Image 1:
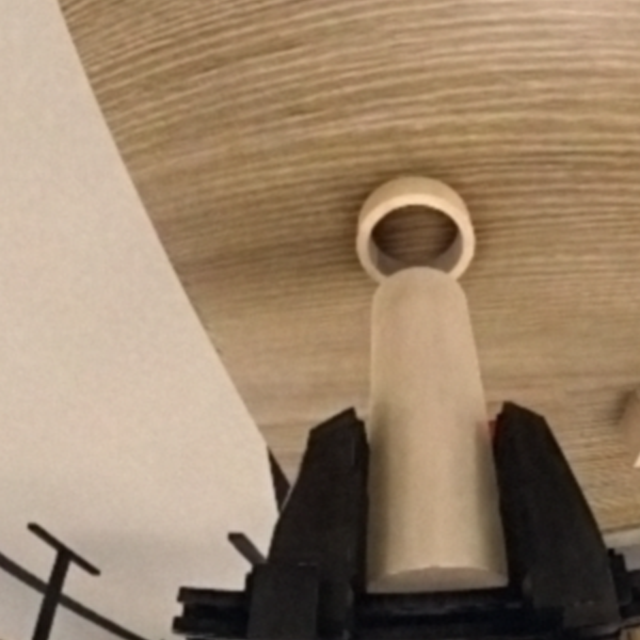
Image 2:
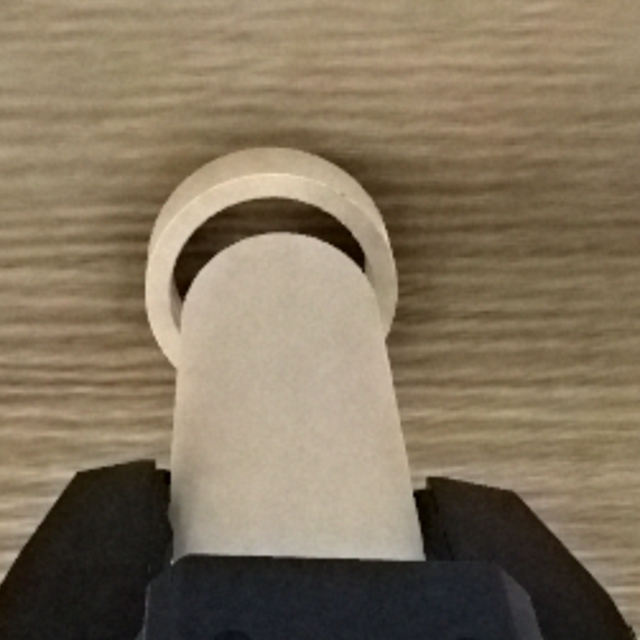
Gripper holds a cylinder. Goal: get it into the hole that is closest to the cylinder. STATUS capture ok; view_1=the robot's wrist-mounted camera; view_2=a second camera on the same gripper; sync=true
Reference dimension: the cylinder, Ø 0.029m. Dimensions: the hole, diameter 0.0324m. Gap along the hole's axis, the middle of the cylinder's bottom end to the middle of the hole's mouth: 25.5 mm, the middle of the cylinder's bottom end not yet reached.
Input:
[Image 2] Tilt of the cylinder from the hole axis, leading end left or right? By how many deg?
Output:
Right, 1°

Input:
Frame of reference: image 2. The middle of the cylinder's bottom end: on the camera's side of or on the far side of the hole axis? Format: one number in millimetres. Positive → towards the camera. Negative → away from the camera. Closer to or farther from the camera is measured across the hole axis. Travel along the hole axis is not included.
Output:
5

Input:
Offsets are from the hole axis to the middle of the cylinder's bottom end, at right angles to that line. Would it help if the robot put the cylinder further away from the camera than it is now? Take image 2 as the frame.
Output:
Yes

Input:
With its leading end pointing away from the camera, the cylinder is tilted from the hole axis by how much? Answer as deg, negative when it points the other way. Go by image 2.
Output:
-1

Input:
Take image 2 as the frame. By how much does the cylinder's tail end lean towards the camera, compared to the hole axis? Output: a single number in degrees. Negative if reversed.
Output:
-1

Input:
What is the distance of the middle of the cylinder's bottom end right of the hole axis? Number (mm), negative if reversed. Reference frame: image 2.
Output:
1
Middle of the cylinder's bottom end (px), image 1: (419,305)
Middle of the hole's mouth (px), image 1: (415,246)
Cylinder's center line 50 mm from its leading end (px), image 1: (429,434)
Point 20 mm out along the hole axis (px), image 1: (418,280)
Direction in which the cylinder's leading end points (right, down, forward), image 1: [0.03, -0.73, 0.68]
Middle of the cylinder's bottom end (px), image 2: (280,325)
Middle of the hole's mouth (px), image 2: (271,294)
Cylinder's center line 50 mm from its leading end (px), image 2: (290,494)
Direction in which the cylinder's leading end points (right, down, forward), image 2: [0.00, -0.40, 0.92]
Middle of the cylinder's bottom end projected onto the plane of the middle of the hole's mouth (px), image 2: (274,263)
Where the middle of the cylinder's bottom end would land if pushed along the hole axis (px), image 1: (415,259)

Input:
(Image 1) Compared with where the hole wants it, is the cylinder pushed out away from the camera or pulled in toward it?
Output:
Pushed out

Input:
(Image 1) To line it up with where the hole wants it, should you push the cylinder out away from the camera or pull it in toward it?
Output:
Pull in
